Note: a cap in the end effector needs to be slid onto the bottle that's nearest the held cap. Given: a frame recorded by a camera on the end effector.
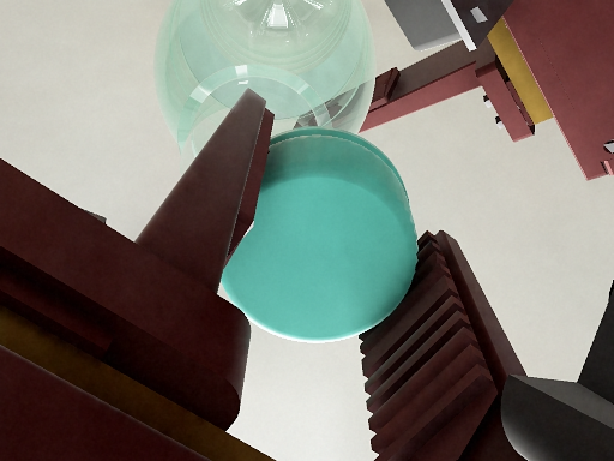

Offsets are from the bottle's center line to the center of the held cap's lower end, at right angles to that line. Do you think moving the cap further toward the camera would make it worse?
No
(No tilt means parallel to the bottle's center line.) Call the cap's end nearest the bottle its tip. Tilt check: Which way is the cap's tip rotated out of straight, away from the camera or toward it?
The tip is rotated 5° away from the camera.
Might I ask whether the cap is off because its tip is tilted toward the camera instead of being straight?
No
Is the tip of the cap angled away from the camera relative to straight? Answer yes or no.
yes
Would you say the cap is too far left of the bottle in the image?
No
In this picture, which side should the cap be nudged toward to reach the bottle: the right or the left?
It should be nudged toward the left.
